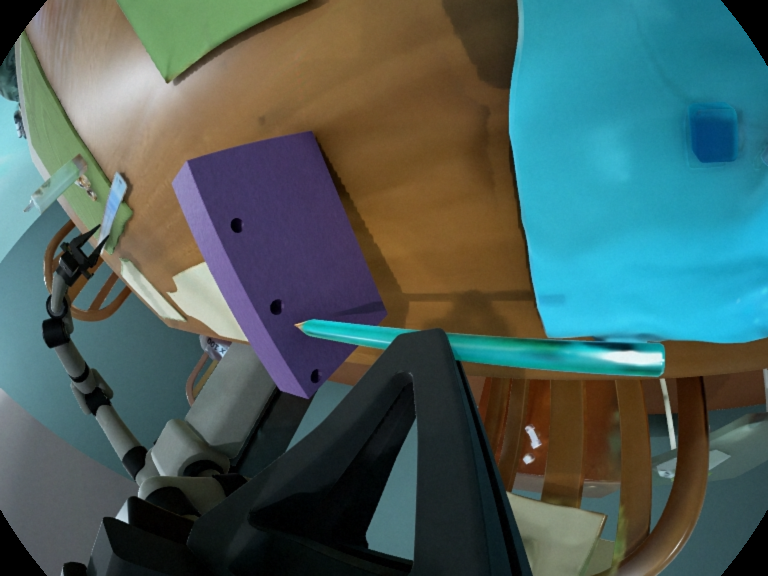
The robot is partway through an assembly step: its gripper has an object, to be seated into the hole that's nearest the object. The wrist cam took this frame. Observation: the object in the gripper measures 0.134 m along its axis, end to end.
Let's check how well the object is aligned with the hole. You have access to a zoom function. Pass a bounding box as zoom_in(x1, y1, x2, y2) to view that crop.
zoom_in(250, 270, 350, 370)
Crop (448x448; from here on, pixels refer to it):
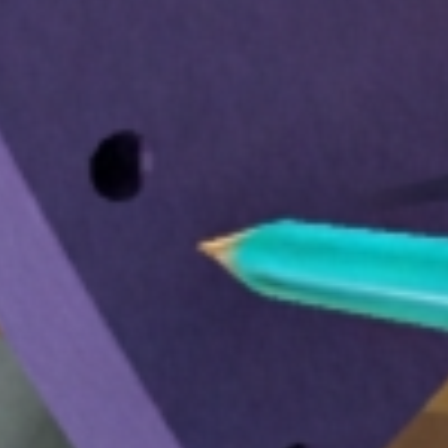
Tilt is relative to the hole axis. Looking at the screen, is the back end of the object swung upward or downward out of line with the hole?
downward
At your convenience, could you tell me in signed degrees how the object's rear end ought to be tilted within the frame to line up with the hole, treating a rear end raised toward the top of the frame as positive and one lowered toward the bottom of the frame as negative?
+4°
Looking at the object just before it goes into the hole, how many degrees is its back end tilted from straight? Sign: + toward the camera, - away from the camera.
+5°
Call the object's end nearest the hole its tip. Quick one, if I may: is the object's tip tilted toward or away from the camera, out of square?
Away
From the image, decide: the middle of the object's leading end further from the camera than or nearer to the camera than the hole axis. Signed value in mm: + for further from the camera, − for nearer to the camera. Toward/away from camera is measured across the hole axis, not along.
4
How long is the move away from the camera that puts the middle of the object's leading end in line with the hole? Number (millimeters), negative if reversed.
-4
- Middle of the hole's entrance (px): (122, 166)
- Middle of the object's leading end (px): (201, 246)
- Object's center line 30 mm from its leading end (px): (383, 274)
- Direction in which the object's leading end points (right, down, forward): [-0.74, 0.01, 0.68]
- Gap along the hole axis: 9 mm
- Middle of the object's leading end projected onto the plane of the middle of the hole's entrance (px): (152, 245)
